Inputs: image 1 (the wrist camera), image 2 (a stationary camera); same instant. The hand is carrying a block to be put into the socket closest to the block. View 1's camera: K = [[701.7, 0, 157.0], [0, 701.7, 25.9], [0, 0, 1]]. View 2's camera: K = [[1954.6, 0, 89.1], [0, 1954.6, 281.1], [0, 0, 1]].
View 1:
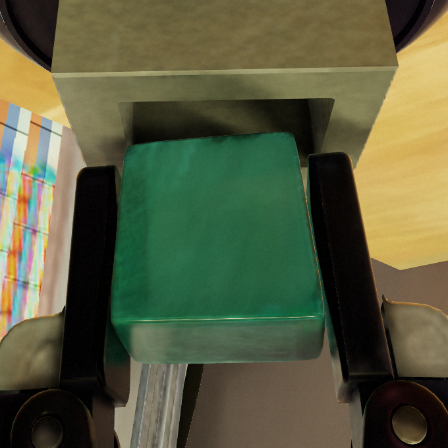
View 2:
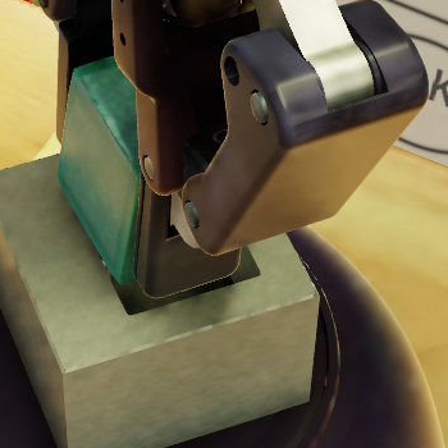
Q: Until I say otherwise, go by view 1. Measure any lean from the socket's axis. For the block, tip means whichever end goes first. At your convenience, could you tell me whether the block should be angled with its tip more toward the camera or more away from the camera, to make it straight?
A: Toward
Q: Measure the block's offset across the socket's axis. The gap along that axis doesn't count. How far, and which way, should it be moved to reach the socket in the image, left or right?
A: 2.0 mm right
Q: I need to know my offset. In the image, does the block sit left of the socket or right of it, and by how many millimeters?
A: Left of it, 2.0 mm
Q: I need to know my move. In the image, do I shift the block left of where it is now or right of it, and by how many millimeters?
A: Right of it, 2.0 mm
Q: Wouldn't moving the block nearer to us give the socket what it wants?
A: Yes
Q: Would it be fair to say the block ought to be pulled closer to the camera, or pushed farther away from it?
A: pulled
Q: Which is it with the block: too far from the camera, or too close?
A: Too far from the camera, 5.0 mm.
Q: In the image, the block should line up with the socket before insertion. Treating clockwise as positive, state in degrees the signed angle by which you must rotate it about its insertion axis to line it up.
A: +6°
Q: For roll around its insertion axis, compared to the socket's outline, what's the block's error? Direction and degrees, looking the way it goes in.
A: Counterclockwise 6°
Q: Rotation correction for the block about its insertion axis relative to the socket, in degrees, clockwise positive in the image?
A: +6
